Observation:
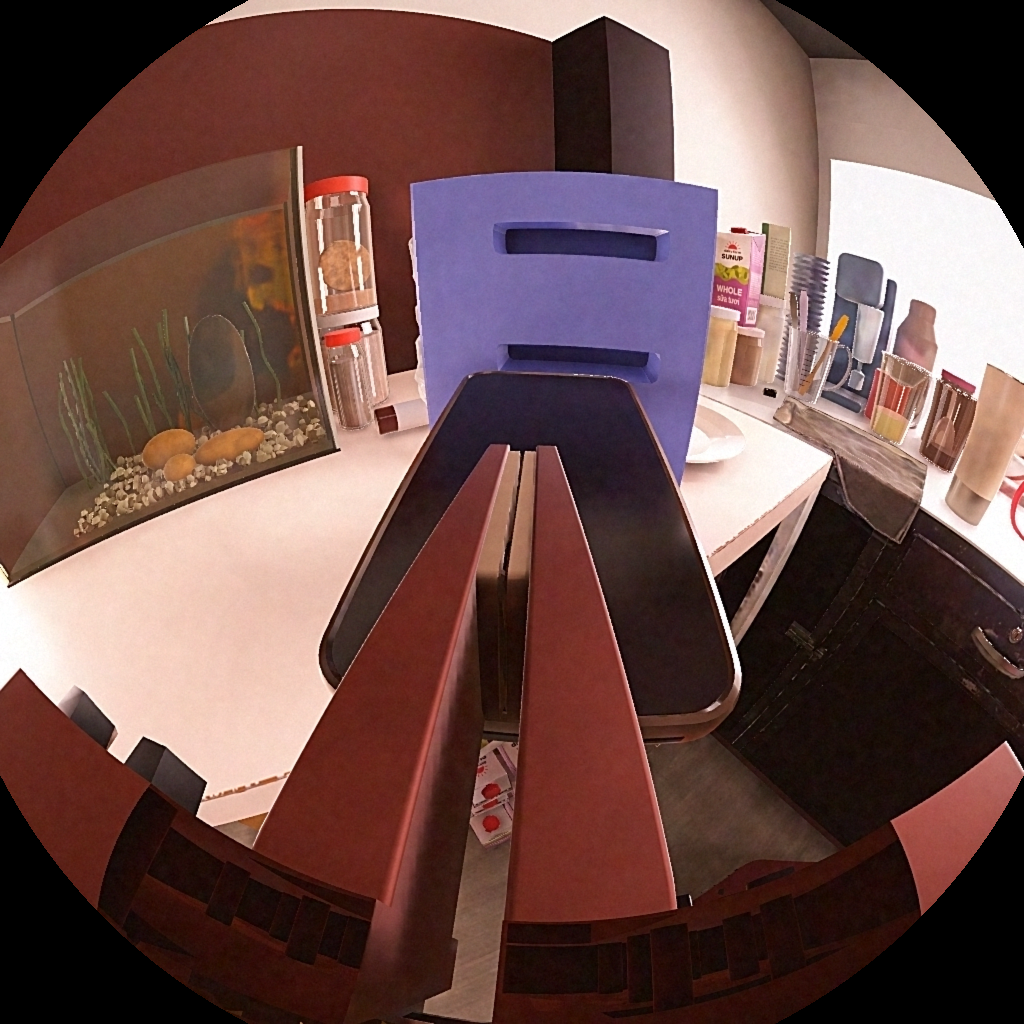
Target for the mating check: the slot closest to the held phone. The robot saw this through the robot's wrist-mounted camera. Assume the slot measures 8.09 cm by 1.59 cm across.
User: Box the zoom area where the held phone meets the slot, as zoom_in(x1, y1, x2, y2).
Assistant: zoom_in(380, 160, 720, 500)
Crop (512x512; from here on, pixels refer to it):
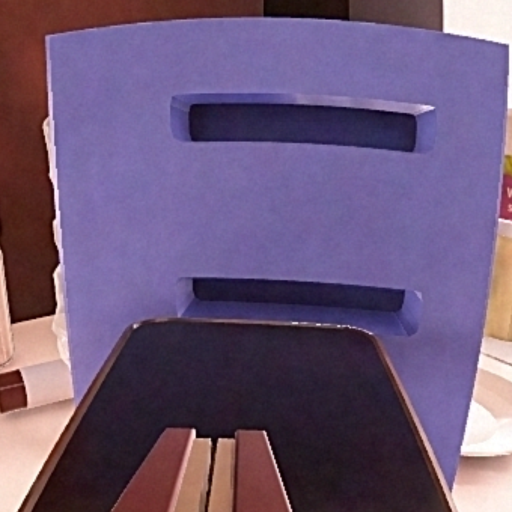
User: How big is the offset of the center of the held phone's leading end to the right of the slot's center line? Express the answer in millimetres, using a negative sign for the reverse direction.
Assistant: -14
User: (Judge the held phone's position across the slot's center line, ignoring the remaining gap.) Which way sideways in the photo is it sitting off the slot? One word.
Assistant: left
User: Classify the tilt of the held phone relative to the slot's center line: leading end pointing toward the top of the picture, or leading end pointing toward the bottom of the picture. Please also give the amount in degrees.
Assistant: Up, 3°
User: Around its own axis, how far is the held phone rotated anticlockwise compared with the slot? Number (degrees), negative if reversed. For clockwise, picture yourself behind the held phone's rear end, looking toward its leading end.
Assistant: -1
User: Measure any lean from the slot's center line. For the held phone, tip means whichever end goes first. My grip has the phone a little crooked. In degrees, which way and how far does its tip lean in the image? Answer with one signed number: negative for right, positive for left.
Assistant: 3°
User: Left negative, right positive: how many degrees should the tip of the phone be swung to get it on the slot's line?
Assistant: 3°
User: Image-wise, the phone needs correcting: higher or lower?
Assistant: Higher
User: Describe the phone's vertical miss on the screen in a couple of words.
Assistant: Too far down
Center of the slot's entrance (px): (298, 304)
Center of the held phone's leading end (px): (252, 332)
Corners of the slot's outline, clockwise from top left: (175, 277), (423, 291), (418, 337), (176, 322)
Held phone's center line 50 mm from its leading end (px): (249, 403)
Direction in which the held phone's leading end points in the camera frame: [0.09, -0.61, 0.78]
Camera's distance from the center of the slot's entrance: 19.9 cm
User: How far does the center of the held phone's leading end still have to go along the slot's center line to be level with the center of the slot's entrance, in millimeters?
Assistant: Hard to tell when looking along the axis: roughly 0 to 20 mm. A look from the side would settle it.
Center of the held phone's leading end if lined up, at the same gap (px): (298, 316)
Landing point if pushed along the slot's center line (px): (256, 319)
